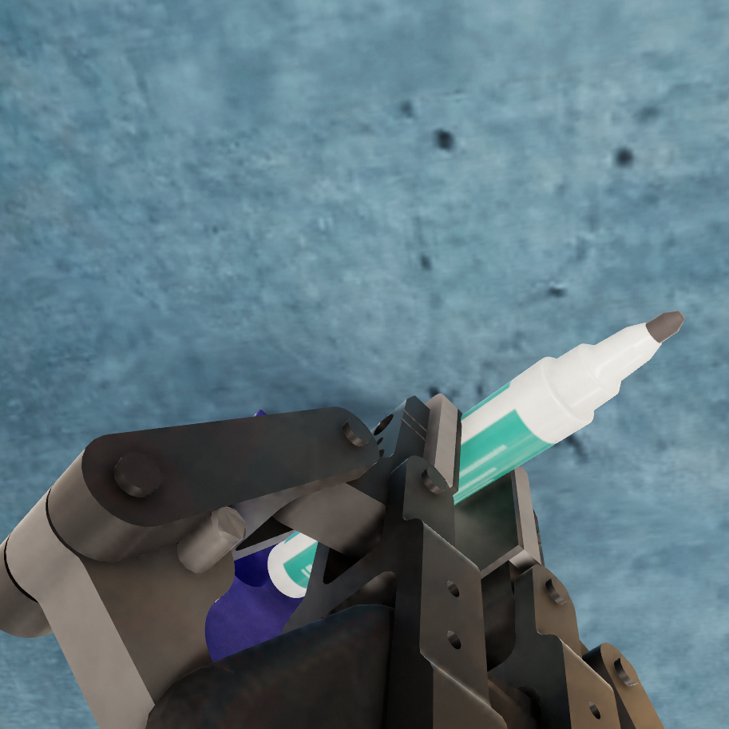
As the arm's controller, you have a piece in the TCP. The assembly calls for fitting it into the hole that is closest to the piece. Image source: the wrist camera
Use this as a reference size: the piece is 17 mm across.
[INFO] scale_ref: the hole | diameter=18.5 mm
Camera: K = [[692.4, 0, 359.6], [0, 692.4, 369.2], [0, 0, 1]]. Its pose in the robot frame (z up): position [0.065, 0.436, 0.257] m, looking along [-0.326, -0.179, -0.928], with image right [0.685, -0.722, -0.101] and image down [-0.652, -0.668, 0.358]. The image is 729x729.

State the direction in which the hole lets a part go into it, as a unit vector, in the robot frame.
[-1.00, 0.00, 0.00]

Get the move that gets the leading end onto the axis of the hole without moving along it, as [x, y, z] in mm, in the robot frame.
[0.0, 9.4, -6.1]

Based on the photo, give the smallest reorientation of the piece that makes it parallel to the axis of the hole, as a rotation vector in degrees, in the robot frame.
[0, 16, 0]

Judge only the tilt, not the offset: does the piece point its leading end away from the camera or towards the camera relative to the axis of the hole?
Away

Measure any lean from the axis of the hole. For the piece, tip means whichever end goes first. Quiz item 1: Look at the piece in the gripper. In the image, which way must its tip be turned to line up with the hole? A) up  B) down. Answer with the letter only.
B

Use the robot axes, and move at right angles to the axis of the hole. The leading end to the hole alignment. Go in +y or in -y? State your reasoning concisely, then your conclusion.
Move down in the image ≈ -10.9 mm, along [0.00, -0.95, 0.32]
Move away from the camera ≈ 2.8 mm, along [0.00, -0.32, -0.95]
y: -10.9 × -0.95 + 2.8 × -0.32 = 9.5 mm
Answer: +y

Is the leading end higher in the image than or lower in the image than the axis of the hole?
Lower

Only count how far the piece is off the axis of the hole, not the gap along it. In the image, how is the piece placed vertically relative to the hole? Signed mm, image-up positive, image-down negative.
-10.9 mm

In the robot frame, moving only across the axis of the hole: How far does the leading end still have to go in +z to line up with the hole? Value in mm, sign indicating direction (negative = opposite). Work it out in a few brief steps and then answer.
Move down in the image ≈ -10.9 mm, along [0.00, -0.95, 0.32]
Move away from the camera ≈ 2.8 mm, along [0.00, -0.32, -0.95]
z: -10.9 × 0.32 + 2.8 × -0.95 = -6.1 mm
Answer: -6.1

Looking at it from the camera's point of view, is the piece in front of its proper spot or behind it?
front
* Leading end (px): [290, 570]
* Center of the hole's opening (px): [247, 560]
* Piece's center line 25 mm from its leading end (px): [342, 536]
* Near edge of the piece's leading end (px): [273, 585]
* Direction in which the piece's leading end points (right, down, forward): [-0.63, 0.54, 0.57]
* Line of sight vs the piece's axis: 41°
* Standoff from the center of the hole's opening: 11.8 mm
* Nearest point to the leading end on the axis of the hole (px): [271, 538]
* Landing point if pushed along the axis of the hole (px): [265, 591]
